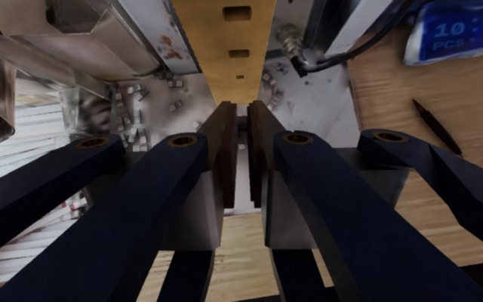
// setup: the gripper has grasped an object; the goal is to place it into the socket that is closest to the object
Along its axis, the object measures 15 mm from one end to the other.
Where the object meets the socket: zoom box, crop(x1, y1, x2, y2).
crop(120, 10, 300, 190)
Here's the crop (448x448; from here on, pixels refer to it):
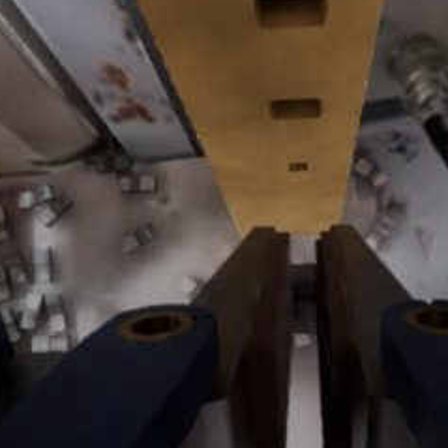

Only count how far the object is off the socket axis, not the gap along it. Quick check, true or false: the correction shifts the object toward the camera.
False

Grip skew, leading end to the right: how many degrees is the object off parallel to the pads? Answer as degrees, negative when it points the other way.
-1.4

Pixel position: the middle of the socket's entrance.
[295, 109]

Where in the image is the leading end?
[302, 264]

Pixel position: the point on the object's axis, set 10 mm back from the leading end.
[304, 309]

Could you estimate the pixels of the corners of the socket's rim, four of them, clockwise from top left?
[267, 100], [322, 97], [321, 117], [270, 120]

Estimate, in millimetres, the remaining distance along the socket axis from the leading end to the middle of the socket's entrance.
37 mm

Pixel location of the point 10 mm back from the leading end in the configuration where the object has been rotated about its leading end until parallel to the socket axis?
[304, 309]

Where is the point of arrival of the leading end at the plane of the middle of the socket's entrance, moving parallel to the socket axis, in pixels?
[295, 101]
